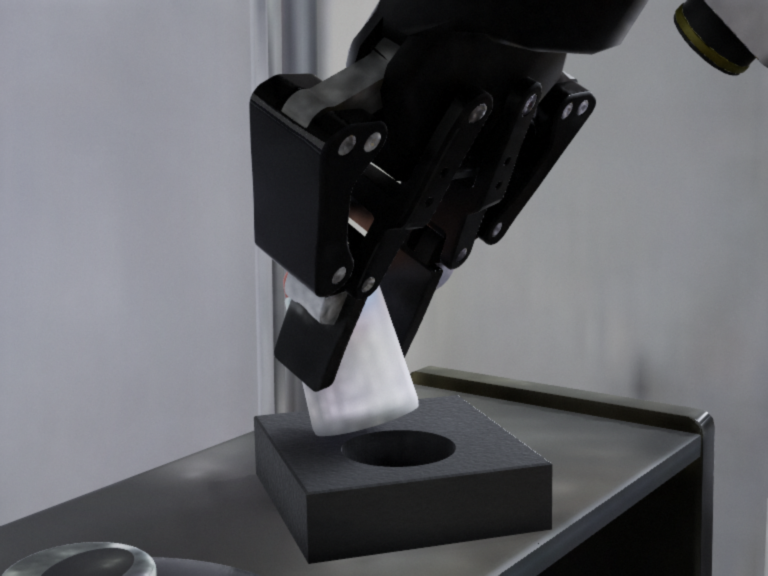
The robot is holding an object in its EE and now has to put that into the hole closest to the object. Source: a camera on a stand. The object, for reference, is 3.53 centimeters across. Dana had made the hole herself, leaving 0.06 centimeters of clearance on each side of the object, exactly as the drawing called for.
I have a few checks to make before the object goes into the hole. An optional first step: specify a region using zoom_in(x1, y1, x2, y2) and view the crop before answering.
zoom_in(250, 270, 510, 530)
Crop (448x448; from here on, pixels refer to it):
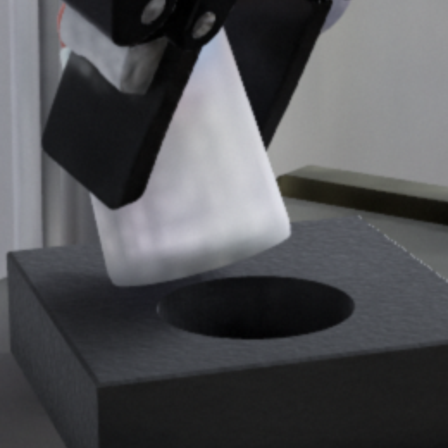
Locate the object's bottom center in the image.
(202, 259)
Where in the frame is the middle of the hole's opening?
(255, 306)
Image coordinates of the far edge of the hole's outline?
(254, 276)
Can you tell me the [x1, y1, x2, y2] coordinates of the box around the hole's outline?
[156, 276, 354, 339]
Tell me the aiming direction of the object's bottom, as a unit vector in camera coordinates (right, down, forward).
[0.27, 0.96, 0.04]
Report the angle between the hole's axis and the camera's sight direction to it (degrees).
72 degrees
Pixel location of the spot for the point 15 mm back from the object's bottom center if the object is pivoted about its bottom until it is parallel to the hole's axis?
(200, 181)
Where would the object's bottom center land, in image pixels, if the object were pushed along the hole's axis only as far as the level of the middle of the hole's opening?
(202, 292)
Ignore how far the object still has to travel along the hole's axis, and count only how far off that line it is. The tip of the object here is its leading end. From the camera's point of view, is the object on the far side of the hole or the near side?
The far side
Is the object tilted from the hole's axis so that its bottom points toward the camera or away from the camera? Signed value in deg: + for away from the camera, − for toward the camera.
-8
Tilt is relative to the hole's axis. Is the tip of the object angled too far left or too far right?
Too far right
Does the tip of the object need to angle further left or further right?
Further left
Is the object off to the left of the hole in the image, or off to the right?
It's off to the left.
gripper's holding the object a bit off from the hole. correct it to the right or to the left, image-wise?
to the right
